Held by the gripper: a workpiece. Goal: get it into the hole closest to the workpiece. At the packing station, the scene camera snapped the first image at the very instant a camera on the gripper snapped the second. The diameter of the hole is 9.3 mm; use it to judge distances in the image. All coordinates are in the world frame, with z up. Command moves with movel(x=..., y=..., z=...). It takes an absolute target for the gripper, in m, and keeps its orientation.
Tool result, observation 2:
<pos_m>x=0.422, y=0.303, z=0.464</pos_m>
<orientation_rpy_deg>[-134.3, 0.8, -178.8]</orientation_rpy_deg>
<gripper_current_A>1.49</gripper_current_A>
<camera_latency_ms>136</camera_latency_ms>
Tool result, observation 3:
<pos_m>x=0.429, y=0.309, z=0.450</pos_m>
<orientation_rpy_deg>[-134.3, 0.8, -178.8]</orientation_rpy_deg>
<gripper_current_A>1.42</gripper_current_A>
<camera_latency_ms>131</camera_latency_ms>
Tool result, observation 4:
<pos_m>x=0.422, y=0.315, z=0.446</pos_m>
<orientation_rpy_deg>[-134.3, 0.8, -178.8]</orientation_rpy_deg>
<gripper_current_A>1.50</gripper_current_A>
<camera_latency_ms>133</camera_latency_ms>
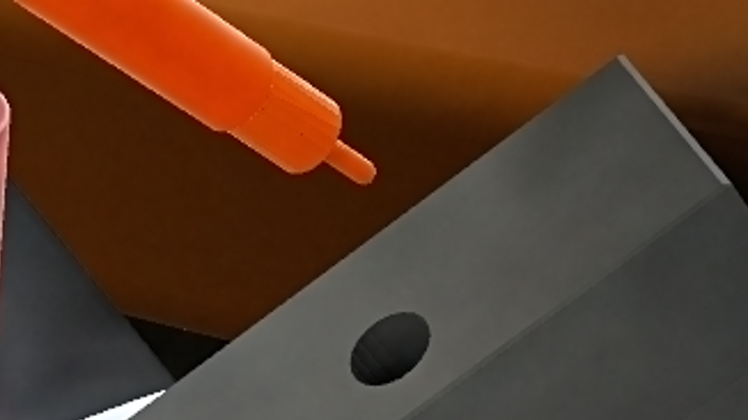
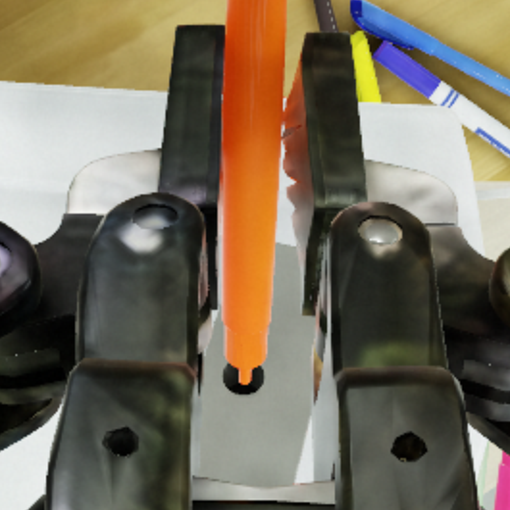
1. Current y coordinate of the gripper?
0.315 m
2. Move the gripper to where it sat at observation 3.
movel(x=0.429, y=0.309, z=0.450)
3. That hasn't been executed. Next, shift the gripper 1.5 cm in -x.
movel(x=0.407, y=0.315, z=0.446)
